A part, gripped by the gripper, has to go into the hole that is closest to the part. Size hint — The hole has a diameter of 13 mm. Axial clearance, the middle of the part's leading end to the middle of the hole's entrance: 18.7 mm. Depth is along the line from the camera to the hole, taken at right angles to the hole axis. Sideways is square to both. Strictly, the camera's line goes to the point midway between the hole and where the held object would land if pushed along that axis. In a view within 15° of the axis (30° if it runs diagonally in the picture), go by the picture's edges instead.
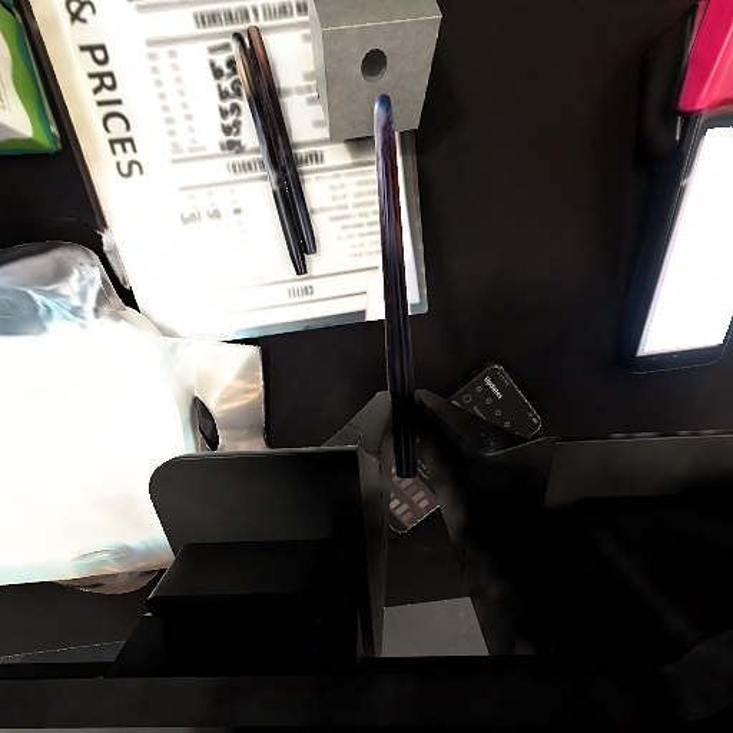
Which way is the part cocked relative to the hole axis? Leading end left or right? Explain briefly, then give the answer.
Leading end at (383, 102)
50 mm back along its center line: (389, 197)
If it were straight, that would be at (411, 191)
The difference has a component of 23.1 px left
At about 2.44 px/mm, that's 23.1 / 2.44 = 9.5 mm
Its tail end leans asin(9.5 / 50) = 11° that way, so its leading end points right
Final answer: Right

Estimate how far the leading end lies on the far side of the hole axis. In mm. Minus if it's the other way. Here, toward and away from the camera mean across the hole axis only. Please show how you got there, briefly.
Leading end at (383, 102), hole at (374, 66)
Gap along the axis ≈ 18.7 mm
Pushed straight in, it lands at (373, 72)
Its miss has a component of 4.6 px to the far side
Scale that way ≈ 2.36 px/mm
Offset = 4.6 / 2.36 = 1.9 mm
Final answer: +1.9
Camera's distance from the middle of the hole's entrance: 19.5 cm
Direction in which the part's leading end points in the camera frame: [-0.04, -0.99, 0.17]
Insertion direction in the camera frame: [-0.23, -0.95, 0.20]
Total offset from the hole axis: 2.2 mm
